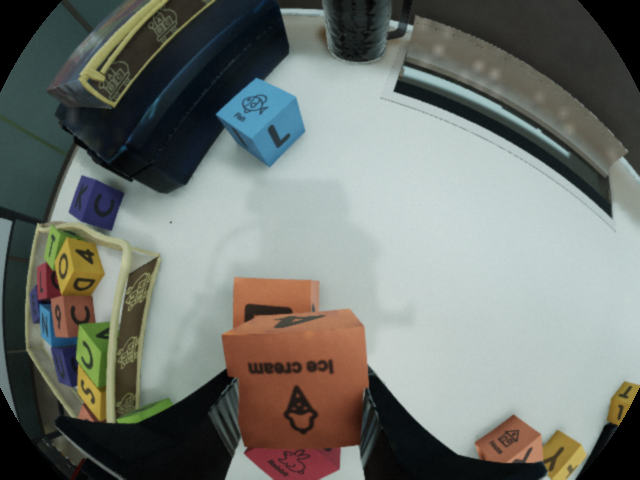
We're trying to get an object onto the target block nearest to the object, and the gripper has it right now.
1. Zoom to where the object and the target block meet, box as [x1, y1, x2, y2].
[150, 190, 440, 480]
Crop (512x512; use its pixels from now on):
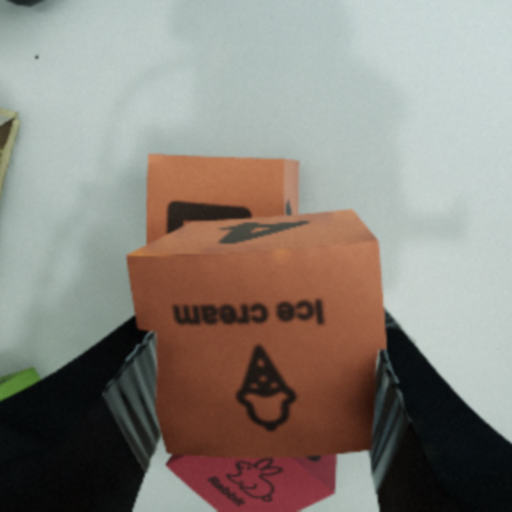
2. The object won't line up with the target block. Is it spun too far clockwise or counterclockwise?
It's spun 6.1° too far counterclockwise.
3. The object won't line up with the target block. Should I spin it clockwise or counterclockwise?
Spin it 6.1° clockwise.
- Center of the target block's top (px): (211, 227)
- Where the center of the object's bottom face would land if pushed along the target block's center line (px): (284, 283)
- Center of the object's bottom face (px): (279, 294)
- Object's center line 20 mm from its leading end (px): (273, 317)
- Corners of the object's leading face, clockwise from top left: (191, 221), (353, 208), (365, 356), (211, 365)
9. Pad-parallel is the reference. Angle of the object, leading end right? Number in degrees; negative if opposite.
-0.5
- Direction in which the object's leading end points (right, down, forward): [0.02, 0.16, 0.99]
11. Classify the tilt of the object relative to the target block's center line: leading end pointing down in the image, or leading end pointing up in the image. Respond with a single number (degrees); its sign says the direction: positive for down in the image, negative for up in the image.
-1.0
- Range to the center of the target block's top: 14.9 cm
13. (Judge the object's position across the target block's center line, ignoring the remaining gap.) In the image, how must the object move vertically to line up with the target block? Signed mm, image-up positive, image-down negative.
+18.2 mm
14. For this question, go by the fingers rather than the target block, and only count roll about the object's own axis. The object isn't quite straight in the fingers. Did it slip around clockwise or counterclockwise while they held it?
It slipped around counterclockwise, 7.9 degrees.
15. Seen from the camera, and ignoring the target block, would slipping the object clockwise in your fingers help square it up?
Yes
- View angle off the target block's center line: 19.4 degrees
